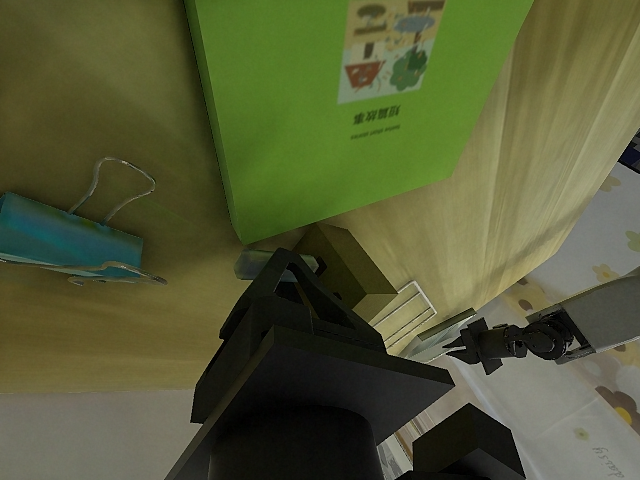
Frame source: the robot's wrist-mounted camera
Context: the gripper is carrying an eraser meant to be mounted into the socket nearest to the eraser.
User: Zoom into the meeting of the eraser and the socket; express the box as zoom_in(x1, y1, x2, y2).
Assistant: zoom_in(220, 200, 360, 340)
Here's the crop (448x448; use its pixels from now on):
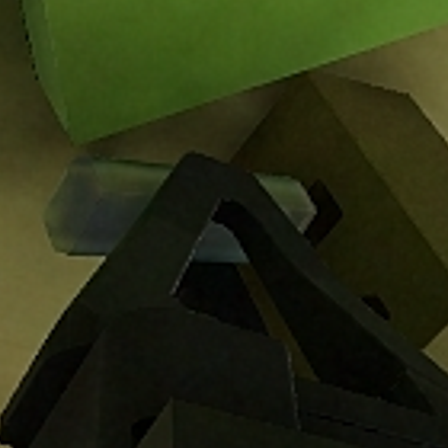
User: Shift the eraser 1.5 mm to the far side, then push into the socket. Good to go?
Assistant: No. That move goes the wrong way. Tilt the eraser's tail end 10° to the near side, pivoting on its leading end. Shift the eraser 1.5 mm to the near side. Then slide it straight in.
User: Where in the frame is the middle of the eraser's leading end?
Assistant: (292, 221)
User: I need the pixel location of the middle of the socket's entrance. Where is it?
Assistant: (307, 223)
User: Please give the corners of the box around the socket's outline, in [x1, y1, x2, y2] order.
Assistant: [271, 176, 344, 270]
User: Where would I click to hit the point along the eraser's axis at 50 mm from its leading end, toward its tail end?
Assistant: (64, 204)
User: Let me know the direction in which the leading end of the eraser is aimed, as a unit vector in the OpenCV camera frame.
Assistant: [0.76, 0.12, 0.64]
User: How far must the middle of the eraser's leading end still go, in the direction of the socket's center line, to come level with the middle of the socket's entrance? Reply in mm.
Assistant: 2.8 mm
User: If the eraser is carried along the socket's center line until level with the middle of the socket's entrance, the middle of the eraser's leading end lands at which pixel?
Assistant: (301, 222)
